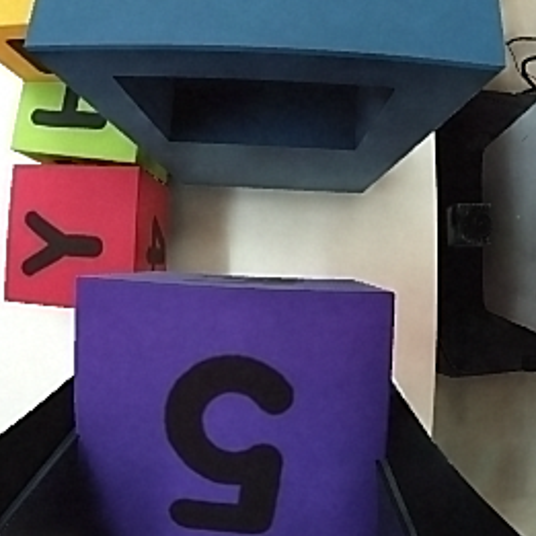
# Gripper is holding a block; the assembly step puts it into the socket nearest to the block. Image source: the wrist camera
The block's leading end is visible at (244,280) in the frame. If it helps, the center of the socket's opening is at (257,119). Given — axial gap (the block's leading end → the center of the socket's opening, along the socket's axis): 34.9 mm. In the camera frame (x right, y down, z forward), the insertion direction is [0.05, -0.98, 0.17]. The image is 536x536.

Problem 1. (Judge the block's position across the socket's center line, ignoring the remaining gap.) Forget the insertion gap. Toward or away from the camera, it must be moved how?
Away from the camera
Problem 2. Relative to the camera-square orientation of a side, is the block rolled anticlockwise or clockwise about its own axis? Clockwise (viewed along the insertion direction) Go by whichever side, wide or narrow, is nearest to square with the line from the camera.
anticlockwise
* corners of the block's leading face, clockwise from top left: (74,275), (155,270), (355,279), (396,291)
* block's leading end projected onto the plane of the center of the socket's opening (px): (254,109)
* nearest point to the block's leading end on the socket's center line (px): (248,279)
